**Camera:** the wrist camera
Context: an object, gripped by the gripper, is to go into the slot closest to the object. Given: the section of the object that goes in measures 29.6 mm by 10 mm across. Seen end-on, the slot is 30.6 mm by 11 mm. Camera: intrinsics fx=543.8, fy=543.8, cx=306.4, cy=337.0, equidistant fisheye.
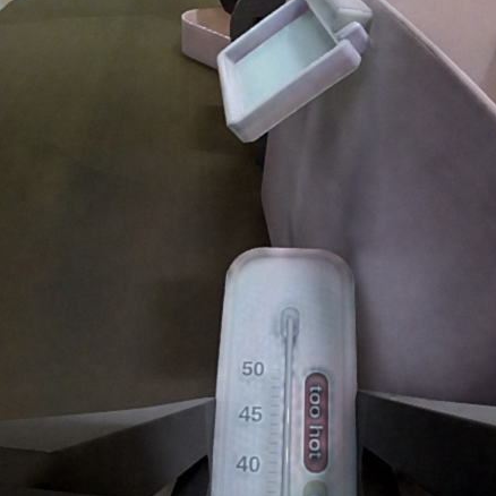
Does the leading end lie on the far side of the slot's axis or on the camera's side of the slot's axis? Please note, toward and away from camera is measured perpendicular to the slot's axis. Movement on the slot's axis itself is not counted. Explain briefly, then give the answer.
Leading end at (290, 257), slot at (284, 30)
Gap along the axis ≈ 155.1 mm
Pushed straight in, it lands at (296, 47)
Its miss has a component of 16.4 px away from the camera
Scale that way ≈ 1.93 px/mm
Offset = 16.4 / 1.93 = 8.5 mm
Answer: far side
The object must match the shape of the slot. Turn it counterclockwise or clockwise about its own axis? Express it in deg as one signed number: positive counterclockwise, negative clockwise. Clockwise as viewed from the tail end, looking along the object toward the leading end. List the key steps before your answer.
Across its leading end, its midline runs from (245, 255) to (335, 258)
Matched to the slot, that would run from (245, 253) to (335, 261)
So it's rolled about 7° counterclockwise
Answer: -7
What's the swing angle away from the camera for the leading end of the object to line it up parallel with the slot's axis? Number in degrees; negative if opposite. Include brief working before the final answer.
If it were straight, the object would be seen about 41° from end-on
It's seen about 57° from end-on
Its tail end leans 57 - 41 = 16° away from the camera, so its leading end points towards the camera
Answer: 16
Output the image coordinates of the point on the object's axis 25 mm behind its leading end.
(287, 351)
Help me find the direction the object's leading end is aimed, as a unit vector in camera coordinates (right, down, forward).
[0.01, -0.91, 0.42]
